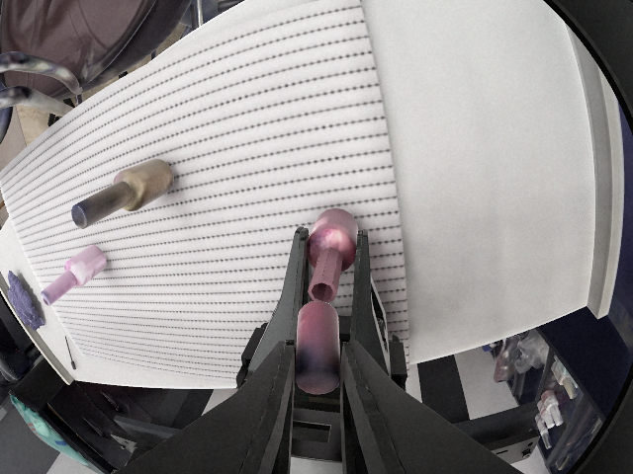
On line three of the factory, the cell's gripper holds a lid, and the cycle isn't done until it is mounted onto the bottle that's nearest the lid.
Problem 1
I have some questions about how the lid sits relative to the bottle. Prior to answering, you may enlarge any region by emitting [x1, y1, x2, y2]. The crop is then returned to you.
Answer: [250, 270, 410, 430]
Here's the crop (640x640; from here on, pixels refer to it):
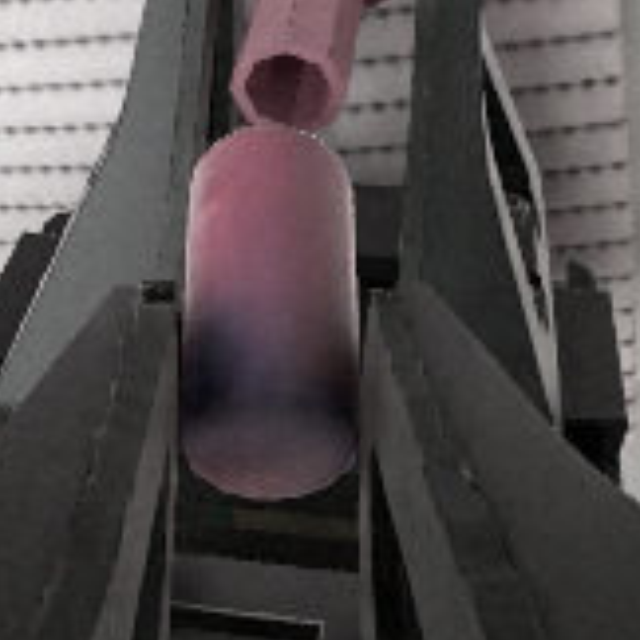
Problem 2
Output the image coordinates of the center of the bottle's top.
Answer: (288, 91)
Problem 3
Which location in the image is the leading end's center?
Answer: (270, 188)
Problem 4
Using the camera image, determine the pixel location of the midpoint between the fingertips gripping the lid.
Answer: (269, 342)
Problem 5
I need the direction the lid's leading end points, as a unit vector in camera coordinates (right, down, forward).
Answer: [0.01, -0.39, 0.92]
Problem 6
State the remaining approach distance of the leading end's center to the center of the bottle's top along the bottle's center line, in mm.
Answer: 10 mm
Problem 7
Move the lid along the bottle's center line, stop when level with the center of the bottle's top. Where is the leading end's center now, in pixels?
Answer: (284, 127)
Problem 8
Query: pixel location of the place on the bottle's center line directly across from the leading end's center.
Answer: (275, 151)
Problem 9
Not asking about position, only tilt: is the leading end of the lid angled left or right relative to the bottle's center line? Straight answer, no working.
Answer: left
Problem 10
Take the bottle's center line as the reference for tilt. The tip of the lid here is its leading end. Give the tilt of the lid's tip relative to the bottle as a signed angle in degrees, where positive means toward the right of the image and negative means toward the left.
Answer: -8°
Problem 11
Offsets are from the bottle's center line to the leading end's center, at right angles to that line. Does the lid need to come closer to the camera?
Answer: Yes.
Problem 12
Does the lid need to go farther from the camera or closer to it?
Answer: Closer to the camera, by 5 mm.
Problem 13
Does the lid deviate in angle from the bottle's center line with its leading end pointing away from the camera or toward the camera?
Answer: away
